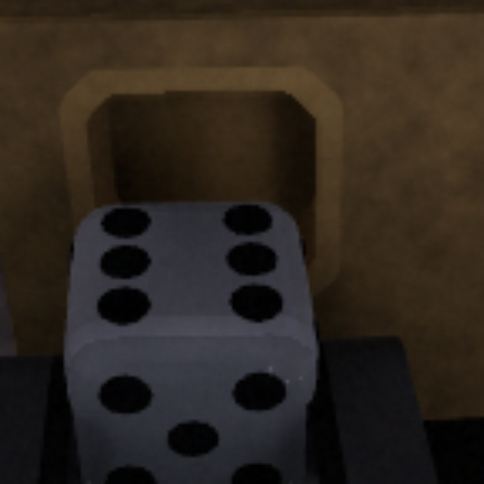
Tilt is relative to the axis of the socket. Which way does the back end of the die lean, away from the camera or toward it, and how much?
Away from the camera, 5.0 degrees.
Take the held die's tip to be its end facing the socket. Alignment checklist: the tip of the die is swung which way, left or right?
left
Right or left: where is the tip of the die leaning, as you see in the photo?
left
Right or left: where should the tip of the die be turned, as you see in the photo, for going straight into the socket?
right
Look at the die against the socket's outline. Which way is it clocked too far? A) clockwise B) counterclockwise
A
